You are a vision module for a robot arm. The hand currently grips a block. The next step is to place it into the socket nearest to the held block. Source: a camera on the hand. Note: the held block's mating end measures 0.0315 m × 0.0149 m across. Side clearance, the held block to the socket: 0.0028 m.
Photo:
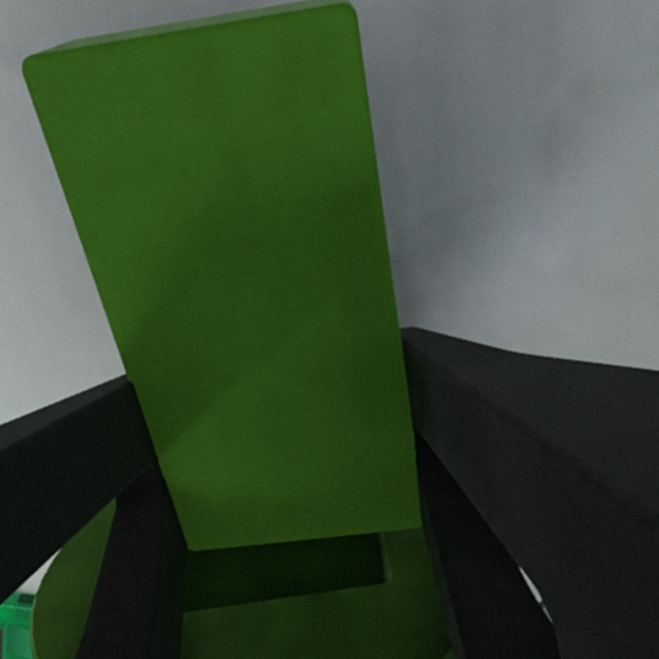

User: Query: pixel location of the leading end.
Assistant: [305, 505]

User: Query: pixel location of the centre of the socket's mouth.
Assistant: [256, 552]

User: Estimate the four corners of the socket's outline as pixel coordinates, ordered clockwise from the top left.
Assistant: [140, 527], [374, 493], [394, 582], [117, 622]

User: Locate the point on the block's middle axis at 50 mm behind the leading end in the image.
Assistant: [235, 111]

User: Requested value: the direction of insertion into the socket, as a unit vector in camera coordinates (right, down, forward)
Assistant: [0.14, 0.86, 0.50]

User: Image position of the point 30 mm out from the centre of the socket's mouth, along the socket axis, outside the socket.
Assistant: [213, 366]

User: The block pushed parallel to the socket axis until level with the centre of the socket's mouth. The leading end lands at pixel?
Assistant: [314, 555]

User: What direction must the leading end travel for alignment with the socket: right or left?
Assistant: Left

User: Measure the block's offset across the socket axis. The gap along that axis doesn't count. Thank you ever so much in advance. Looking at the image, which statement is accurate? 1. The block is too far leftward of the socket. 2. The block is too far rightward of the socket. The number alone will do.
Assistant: 2

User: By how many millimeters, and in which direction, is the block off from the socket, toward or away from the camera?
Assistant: 3.4 mm toward the camera

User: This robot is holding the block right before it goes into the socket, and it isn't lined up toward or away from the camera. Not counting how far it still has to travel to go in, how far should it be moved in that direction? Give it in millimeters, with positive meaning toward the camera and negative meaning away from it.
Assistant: -3.4 mm

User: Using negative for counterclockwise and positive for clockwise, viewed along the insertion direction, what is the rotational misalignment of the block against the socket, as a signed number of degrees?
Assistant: +3°

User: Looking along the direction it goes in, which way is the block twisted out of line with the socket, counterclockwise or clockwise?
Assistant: It's twisted 3° clockwise out of line.

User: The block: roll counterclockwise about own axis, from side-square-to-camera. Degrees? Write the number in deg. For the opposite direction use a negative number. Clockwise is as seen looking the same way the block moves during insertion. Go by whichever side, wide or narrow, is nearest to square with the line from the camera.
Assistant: -7

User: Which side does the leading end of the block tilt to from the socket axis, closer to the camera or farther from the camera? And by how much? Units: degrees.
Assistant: Farther, 3 degrees

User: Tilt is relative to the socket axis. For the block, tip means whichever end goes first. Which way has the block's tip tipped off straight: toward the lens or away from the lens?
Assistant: Away from the lens, by 3°.

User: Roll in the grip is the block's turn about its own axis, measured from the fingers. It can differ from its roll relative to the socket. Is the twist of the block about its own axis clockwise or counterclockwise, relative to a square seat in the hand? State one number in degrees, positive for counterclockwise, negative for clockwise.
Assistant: -1
